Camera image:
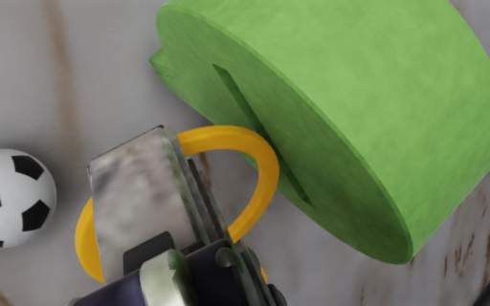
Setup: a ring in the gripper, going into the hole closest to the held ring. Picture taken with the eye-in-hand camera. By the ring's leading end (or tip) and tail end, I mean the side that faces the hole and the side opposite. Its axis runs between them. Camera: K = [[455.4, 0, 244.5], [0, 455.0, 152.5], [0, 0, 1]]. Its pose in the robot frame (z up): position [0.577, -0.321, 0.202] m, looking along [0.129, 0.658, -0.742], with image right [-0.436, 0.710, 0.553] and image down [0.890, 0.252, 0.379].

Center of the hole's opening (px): [270, 145]
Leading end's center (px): [274, 153]
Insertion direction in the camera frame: [0.71, -0.69, 0.17]
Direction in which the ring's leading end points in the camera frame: [0.83, -0.56, 0.10]
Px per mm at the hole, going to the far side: 0.8
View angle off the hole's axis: 77°
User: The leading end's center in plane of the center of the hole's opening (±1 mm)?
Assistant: Yes
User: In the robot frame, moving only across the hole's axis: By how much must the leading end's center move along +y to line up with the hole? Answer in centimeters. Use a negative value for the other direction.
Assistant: -0.19
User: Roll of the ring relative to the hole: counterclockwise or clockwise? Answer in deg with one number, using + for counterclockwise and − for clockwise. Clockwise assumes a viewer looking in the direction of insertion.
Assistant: -15
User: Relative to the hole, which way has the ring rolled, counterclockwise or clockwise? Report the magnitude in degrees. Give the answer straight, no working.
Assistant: Clockwise, 15°
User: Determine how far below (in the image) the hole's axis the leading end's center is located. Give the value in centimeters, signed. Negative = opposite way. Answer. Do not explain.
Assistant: 0.24
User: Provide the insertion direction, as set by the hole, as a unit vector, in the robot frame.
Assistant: [-0.90, 0.44, 0.00]
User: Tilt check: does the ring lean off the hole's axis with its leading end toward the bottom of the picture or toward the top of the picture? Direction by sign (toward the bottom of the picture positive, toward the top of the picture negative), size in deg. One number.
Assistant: 10
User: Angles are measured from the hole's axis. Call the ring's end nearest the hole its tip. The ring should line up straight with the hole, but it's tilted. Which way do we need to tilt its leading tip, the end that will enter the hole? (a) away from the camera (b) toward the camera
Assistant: a
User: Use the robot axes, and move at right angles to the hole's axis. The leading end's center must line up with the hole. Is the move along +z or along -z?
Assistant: -z
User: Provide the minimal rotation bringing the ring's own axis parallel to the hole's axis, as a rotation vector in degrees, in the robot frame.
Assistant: [-4, -9, 5]
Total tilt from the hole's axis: 11°
